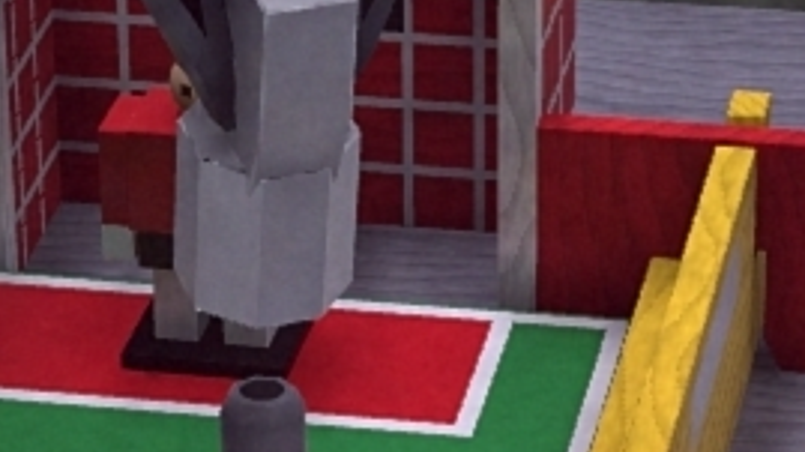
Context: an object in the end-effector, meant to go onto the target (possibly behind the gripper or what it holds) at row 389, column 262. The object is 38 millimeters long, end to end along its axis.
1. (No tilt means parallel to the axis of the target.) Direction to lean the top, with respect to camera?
Away from the camera.
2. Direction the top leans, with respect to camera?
Toward the camera.
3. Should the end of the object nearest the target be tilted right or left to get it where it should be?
right
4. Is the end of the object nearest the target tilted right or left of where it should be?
left
